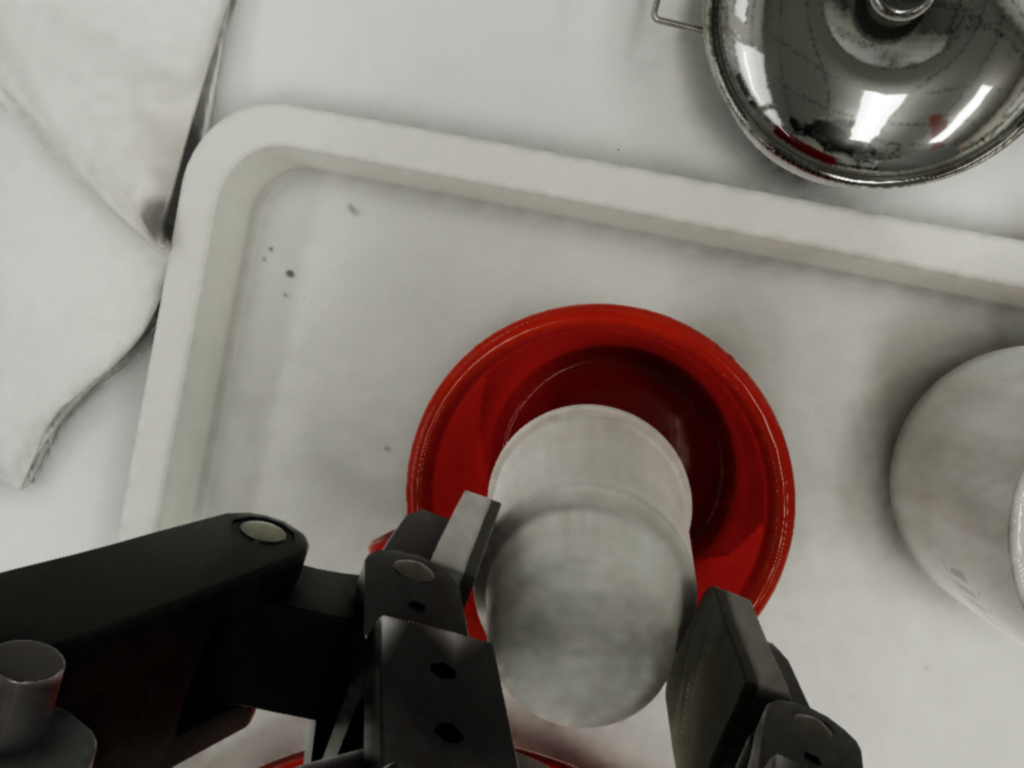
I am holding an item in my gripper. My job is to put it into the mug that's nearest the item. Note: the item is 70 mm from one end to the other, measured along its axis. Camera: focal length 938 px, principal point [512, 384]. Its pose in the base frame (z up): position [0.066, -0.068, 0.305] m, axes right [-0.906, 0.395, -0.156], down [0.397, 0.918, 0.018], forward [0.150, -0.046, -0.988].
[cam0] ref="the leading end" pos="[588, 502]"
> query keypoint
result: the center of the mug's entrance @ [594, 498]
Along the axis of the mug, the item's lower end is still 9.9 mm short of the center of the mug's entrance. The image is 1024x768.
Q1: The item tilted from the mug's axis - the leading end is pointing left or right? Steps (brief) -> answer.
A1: Leading end at [588, 502]
50 mm back along its center line: [582, 597]
If it were straight, that would be at [567, 544]
The difference has a component of 15.0 px right
At about 5.85 px/mm, that's 15.0 / 5.85 = 2.6 mm
Its rear end leans asin(2.6 / 50) = 3° that way, so its leading end points left
So: left
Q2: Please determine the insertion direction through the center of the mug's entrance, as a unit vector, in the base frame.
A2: [0.00, 0.00, -1.00]
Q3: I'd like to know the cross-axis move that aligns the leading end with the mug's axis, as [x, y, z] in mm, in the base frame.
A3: [-0.4, 0.7, 0.0]
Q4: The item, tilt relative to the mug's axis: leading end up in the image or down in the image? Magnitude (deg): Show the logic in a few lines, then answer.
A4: Leading end at [588, 502]
50 mm back along its center line: [582, 597]
If it were straight, that would be at [567, 544]
The difference has a component of 53.7 px down in the image
At about 5.84 px/mm, that's 53.7 / 5.84 = 9.2 mm
Its rear end leans asin(9.2 / 50) = 11° that way, so its leading end points up in the image
So: up, 11°
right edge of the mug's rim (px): [777, 502]
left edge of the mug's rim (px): [422, 494]
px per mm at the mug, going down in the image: 4.3
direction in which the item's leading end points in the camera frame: [0.10, -0.20, 0.97]
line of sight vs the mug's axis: 9°
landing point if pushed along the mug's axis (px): [592, 496]
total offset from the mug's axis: 0.8 mm
